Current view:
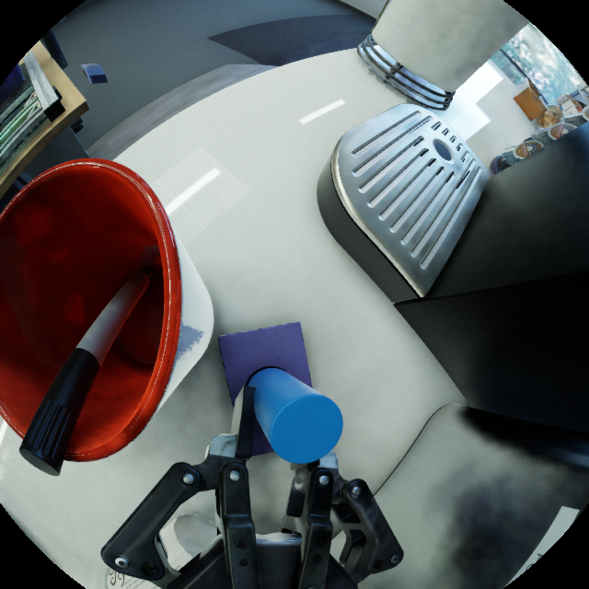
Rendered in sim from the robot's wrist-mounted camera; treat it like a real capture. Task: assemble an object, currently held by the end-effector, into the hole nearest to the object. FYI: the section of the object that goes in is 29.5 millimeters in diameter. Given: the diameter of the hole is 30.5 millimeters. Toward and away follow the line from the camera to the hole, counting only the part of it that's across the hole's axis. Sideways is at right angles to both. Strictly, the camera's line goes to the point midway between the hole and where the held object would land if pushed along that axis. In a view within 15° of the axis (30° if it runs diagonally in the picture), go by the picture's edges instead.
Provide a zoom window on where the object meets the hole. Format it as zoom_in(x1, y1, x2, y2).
zoom_in(190, 320, 310, 440)
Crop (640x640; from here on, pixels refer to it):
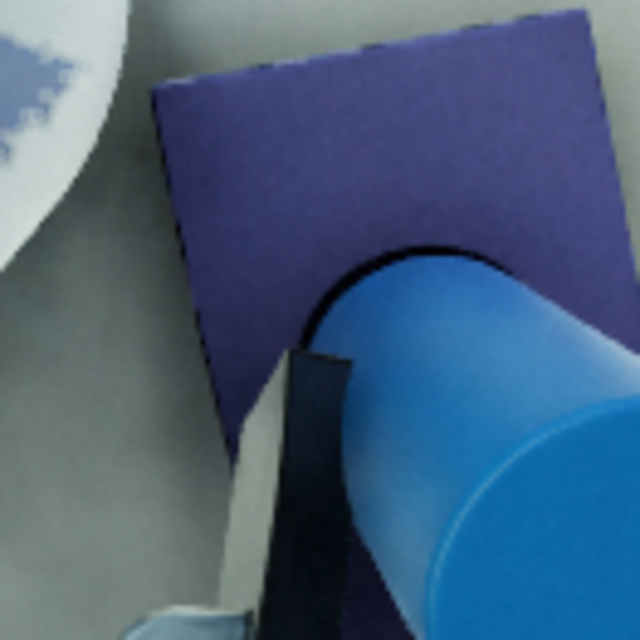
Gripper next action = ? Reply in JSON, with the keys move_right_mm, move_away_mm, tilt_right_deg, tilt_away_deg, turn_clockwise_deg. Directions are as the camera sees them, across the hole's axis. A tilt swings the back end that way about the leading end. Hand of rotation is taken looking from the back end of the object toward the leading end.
{"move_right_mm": -0.1, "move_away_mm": 0.3, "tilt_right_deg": -5, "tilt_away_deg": -3, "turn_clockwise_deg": 0}
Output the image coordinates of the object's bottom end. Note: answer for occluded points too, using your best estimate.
(433, 383)
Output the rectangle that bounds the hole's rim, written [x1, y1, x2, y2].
[295, 246, 558, 499]
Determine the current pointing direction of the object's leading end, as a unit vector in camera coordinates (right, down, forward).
[-0.31, 0.11, 0.94]
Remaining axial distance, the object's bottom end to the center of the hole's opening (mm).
5 mm
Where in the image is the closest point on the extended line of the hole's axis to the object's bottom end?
(434, 386)
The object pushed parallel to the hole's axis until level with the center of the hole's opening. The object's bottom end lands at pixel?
(428, 373)
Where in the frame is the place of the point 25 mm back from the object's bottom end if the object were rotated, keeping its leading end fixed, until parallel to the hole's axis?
(468, 453)
